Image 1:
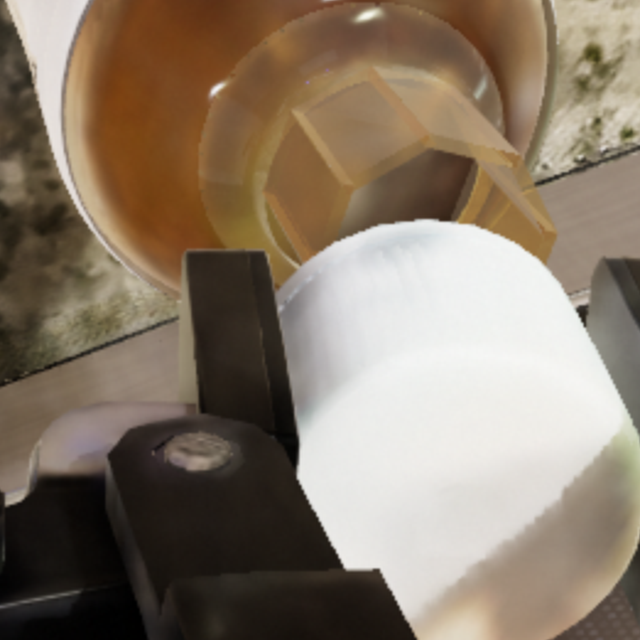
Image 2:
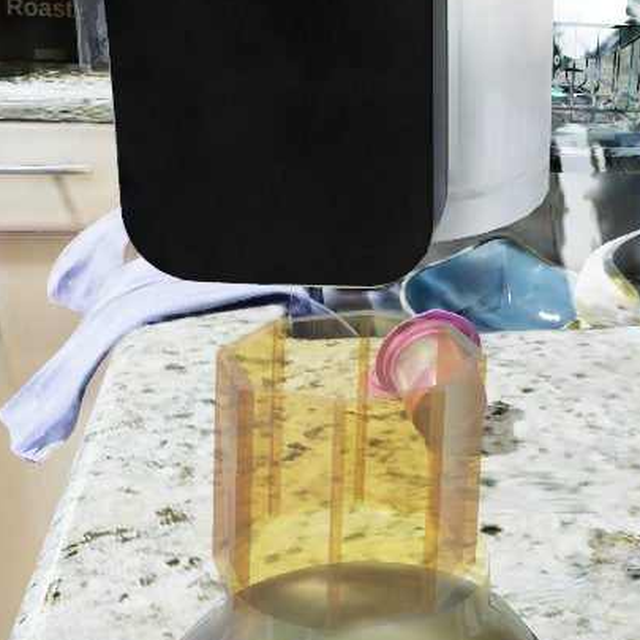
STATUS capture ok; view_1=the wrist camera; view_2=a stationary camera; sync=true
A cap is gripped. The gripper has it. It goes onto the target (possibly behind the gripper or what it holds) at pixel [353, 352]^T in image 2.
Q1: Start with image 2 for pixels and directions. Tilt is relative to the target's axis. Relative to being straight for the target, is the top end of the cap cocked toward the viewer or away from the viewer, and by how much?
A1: Toward the viewer, 9°
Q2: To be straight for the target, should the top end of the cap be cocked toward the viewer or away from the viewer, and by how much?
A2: Away from the viewer, 9°
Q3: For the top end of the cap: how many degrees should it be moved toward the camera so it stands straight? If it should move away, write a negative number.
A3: -9°
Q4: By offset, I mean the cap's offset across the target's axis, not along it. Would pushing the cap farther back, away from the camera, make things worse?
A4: No
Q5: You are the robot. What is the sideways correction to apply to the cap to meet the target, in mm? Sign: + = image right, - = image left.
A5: -1.3 mm
